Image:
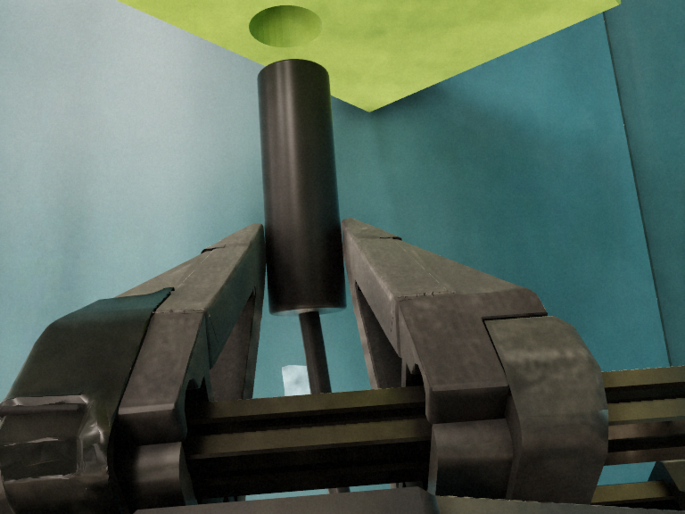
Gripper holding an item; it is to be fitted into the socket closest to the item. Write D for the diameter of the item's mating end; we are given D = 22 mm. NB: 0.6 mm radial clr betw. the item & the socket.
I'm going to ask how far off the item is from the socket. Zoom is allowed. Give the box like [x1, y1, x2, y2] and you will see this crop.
[100, 0, 470, 370]
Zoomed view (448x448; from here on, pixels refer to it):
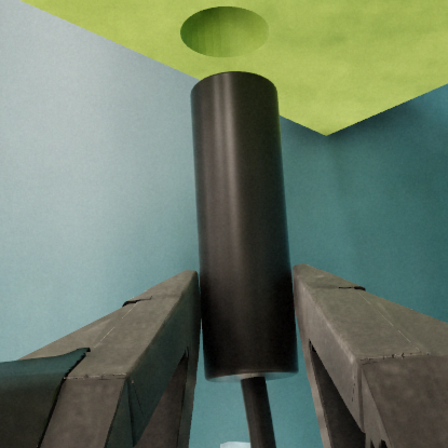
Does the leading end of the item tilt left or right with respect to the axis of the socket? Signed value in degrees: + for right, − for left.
0.0
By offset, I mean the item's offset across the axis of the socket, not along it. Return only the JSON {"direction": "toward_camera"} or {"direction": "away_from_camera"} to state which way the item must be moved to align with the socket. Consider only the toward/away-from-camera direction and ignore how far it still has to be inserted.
{"direction": "away_from_camera"}
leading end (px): (233, 92)
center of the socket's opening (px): (225, 33)
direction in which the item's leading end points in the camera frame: [-0.08, -0.98, 0.19]
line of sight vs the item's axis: 61.6 degrees
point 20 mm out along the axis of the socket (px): (229, 104)
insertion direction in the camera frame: [-0.08, -0.98, 0.18]
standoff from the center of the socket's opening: 18 mm
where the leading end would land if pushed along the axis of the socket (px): (229, 26)
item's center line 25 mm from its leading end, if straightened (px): (240, 186)
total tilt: 0.5 degrees
